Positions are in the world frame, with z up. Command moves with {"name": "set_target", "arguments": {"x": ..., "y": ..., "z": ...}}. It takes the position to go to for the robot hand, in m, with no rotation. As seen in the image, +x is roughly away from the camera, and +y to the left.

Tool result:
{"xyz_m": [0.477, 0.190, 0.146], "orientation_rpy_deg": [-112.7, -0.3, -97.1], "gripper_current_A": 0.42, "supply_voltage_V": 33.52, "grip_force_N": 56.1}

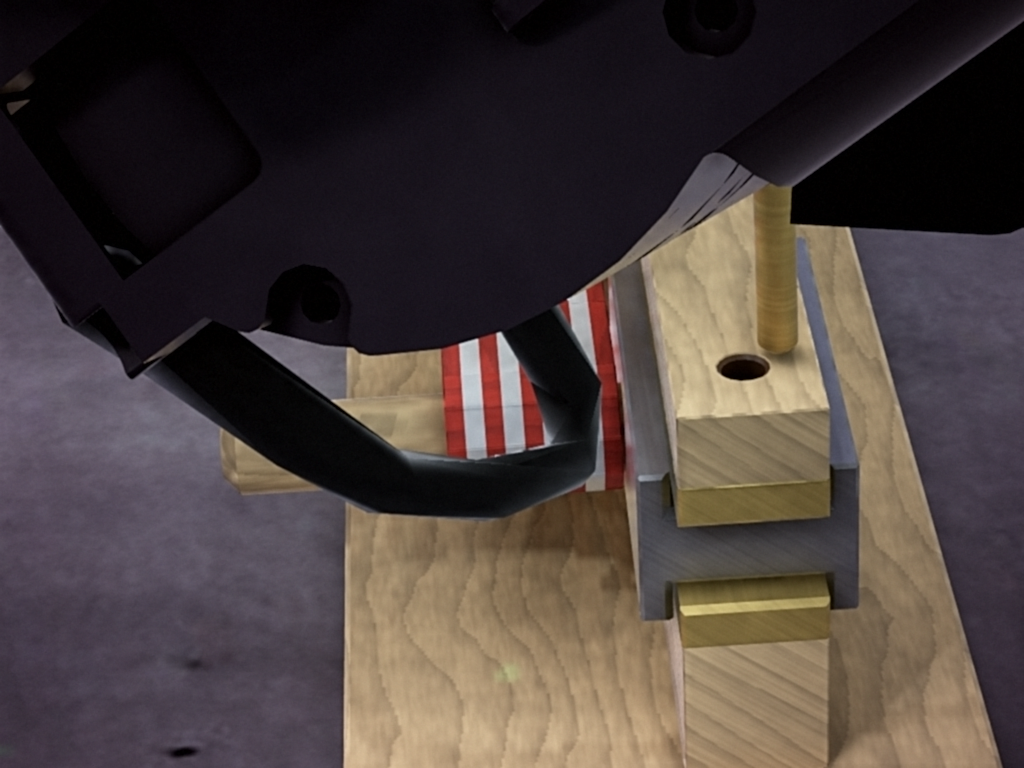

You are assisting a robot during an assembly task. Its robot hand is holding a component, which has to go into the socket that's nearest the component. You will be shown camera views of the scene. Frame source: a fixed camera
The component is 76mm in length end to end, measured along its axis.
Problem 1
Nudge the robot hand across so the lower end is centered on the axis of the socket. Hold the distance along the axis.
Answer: {"name": "set_target", "arguments": {"x": 0.473, "y": 0.195, "z": 0.146}}
